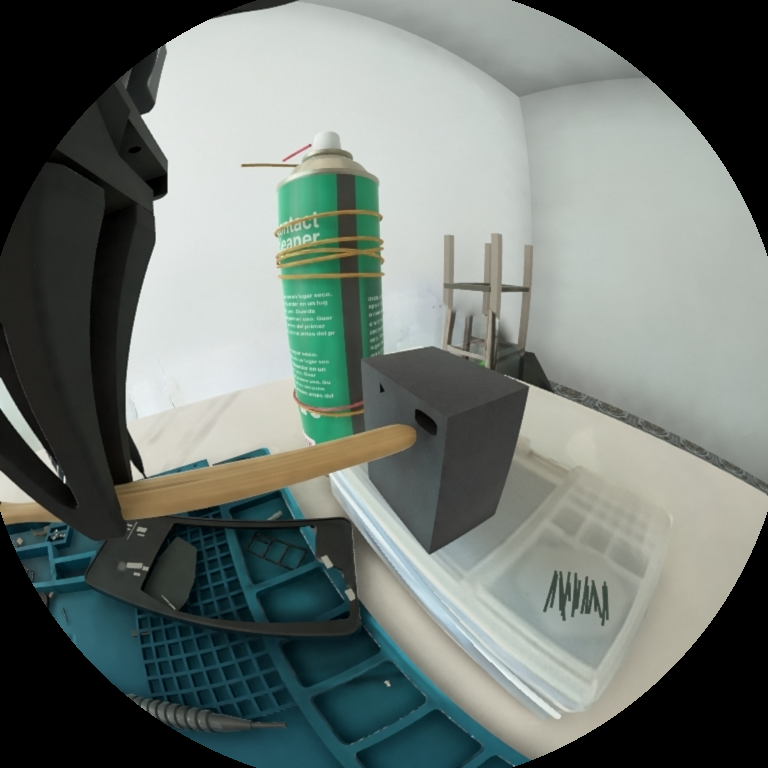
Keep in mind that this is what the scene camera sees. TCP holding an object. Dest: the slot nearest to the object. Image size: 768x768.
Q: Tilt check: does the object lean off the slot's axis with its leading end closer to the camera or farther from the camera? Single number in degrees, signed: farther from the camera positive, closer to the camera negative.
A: -0.9
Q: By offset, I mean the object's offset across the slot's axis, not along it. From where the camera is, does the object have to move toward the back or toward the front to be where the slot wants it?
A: front
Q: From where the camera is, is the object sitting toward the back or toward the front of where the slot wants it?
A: back
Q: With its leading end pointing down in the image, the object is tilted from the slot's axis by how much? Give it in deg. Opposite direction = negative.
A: 1.3
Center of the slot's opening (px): (425, 422)
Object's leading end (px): (413, 431)
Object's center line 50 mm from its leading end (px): (242, 478)
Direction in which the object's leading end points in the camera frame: [0.89, -0.19, 0.41]
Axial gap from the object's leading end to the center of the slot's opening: 3.1 mm
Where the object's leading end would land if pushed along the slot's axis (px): (422, 428)
